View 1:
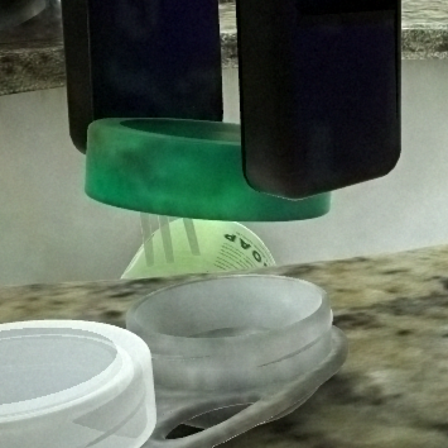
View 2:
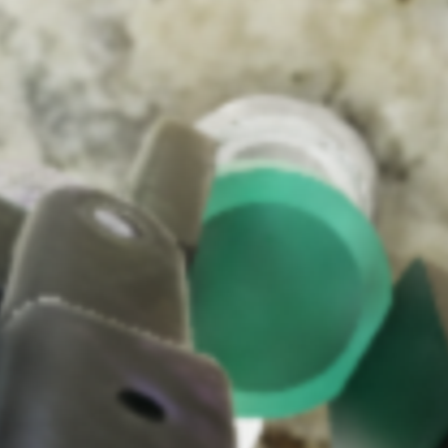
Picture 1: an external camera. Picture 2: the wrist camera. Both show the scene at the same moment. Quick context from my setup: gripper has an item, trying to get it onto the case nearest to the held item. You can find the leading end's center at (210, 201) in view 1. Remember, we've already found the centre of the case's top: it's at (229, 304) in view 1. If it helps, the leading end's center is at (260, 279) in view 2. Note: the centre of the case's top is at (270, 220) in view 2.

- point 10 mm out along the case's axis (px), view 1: (223, 232)
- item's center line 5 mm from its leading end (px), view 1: (213, 162)
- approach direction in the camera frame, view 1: [0.01, 0.96, 0.27]
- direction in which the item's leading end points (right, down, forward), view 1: [-0.11, 0.98, 0.15]
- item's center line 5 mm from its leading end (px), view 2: (262, 290)
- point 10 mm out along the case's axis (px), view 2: (267, 247)
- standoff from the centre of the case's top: 15.0 mm
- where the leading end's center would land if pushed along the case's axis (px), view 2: (266, 236)
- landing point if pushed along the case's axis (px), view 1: (219, 310)
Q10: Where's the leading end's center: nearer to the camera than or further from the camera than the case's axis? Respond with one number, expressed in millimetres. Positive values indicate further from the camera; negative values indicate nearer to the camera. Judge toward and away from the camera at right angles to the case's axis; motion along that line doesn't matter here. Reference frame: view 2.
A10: +2.4
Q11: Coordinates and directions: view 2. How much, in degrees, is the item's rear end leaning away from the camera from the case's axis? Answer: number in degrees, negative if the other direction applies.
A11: -9
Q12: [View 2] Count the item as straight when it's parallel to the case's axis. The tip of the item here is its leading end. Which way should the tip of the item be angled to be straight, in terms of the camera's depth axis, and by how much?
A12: Toward the camera, 9°
